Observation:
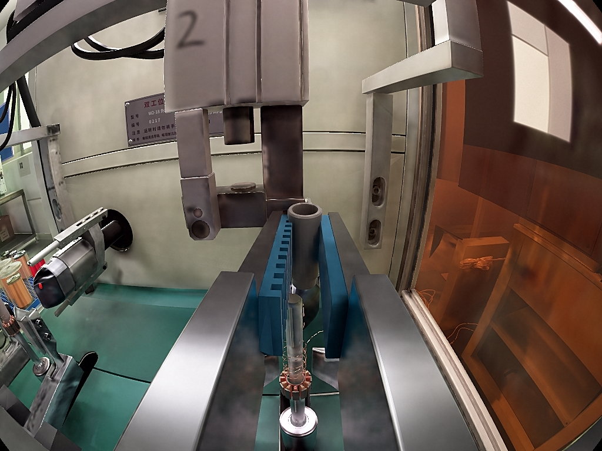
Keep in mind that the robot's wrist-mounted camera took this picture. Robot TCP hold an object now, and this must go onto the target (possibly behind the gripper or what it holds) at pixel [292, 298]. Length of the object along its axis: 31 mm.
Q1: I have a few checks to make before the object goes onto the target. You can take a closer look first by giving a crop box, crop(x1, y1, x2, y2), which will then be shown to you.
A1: crop(230, 200, 350, 320)
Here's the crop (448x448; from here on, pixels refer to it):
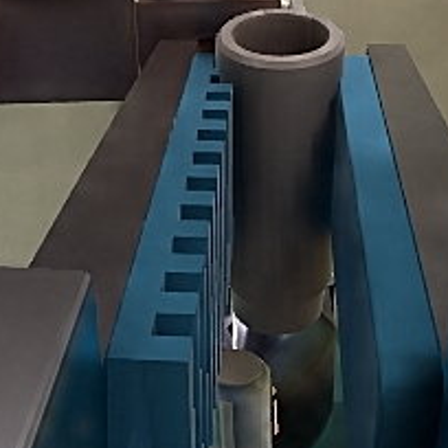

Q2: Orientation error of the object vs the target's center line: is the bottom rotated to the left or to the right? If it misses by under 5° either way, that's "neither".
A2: neither

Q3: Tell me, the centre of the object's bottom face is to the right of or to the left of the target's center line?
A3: right

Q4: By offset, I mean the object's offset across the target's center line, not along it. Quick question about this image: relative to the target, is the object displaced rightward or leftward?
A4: It's displaced rightward.

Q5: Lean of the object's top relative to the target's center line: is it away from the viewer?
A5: no

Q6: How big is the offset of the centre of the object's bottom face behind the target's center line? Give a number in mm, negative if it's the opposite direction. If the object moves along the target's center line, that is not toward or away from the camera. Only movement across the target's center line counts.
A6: 1.5

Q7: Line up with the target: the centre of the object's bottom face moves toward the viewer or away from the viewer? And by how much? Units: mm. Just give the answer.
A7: toward, 1.5 mm

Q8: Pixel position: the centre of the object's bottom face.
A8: (277, 304)

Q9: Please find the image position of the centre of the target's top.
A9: (234, 366)

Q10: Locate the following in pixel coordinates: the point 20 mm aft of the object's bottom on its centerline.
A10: (279, 138)

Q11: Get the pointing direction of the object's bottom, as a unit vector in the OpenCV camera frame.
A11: [0.00, 0.87, 0.49]

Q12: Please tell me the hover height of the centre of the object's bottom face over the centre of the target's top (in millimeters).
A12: 6.9 mm

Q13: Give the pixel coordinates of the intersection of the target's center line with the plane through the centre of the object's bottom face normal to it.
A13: (232, 313)

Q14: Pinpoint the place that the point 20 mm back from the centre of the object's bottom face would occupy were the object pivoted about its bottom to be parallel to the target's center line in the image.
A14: (275, 127)
